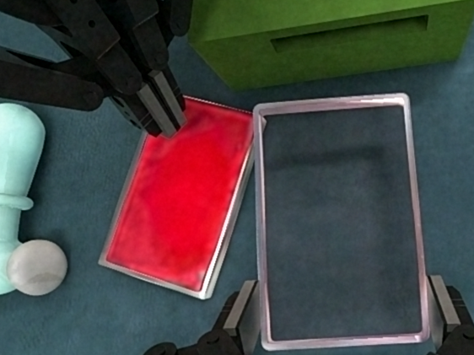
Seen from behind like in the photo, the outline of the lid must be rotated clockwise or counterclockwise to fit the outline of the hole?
counterclockwise
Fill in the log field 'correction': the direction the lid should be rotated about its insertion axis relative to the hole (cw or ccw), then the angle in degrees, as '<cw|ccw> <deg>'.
ccw 4
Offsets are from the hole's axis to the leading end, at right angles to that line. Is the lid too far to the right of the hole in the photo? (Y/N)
N
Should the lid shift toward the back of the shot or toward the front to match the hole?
Toward the front
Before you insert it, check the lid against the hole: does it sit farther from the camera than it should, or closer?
Farther
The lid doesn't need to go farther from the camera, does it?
No, it doesn't.
